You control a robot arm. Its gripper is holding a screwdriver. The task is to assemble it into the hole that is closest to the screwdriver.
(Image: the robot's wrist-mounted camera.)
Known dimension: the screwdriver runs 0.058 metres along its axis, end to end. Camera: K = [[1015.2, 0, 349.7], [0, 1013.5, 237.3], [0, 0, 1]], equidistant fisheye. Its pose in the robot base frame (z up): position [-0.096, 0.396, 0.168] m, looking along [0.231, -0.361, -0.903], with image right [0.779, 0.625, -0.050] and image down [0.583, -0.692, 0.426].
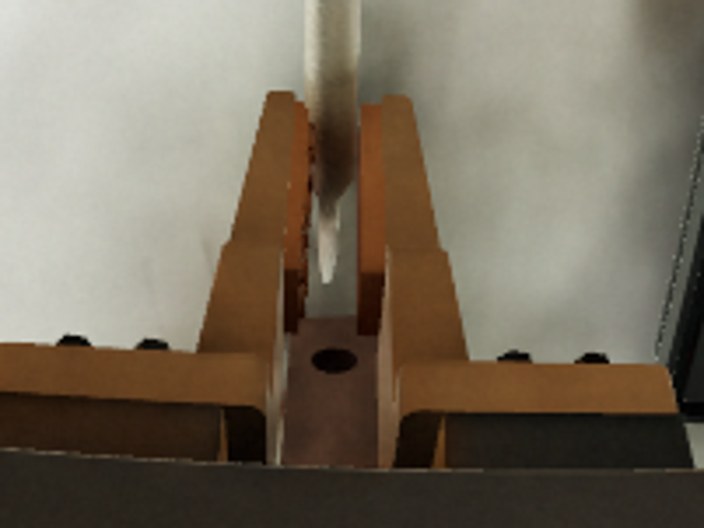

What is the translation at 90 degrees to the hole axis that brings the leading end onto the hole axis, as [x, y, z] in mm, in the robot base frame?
[2.8, -2.6, 8.3]

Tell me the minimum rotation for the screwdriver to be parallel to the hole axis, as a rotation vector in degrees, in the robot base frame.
[15, 10, 6]

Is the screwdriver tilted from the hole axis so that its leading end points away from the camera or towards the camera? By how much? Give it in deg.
Towards, 16.0 degrees

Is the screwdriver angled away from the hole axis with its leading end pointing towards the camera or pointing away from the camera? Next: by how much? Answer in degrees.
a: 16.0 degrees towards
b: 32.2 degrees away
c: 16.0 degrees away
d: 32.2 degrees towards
a

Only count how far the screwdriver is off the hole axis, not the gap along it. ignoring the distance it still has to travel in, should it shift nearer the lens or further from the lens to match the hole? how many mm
nearer the lens, 9.0 mm

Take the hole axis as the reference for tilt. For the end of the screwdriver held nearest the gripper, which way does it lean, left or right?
right

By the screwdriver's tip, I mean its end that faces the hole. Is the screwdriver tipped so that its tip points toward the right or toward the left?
Its tip points toward the left.

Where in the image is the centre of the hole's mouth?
(333, 360)

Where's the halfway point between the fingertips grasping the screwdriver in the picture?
(337, 132)

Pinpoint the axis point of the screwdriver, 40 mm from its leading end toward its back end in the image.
(331, 46)

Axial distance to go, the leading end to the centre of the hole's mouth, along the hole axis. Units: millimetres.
9.1 mm

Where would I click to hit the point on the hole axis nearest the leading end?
(327, 328)

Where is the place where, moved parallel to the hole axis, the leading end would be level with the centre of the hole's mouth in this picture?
(333, 314)
